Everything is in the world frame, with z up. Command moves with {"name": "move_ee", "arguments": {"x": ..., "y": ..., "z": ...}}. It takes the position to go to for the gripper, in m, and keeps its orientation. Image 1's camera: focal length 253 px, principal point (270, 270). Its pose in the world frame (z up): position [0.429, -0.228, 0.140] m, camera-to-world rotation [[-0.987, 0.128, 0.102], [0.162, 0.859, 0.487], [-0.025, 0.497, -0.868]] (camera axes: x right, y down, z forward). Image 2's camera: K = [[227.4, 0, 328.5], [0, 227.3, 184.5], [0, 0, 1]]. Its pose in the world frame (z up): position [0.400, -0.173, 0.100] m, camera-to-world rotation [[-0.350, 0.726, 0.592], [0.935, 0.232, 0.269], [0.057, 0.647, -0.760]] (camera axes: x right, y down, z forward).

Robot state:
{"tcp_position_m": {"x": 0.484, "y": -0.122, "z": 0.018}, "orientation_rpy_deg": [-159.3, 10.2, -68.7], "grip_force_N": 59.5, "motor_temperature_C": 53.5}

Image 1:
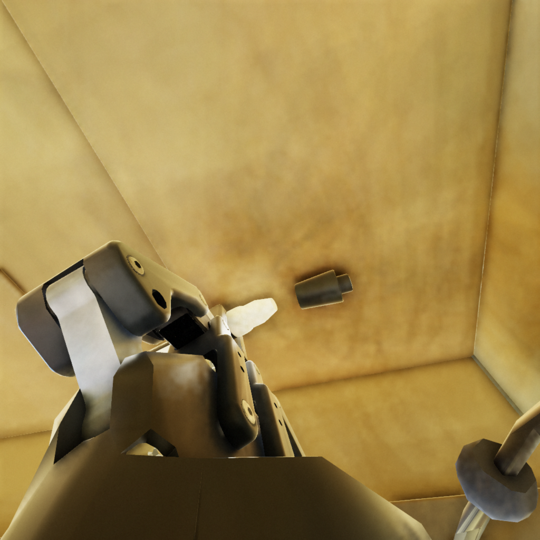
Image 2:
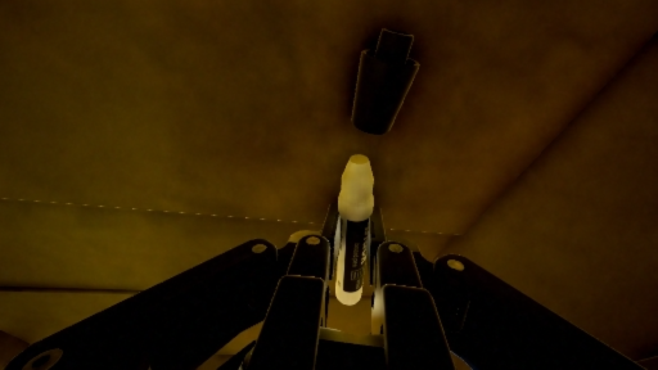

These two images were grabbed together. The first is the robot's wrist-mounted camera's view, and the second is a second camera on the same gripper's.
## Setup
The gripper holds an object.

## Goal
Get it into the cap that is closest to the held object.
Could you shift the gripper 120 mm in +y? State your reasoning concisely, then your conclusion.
Now at {"x": 0.484, "y": -0.122, "z": 0.018}
Move by {"x": 0.000, "y": 0.120, "z": 0.000}
x: 0.484 + 0.000 = 0.484
y: -0.122 + 0.120 = -0.002
z: 0.018 + 0.000 = 0.018
So: {"name": "move_ee", "arguments": {"x": 0.484, "y": -0.002, "z": 0.018}}
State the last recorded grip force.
59.5 N
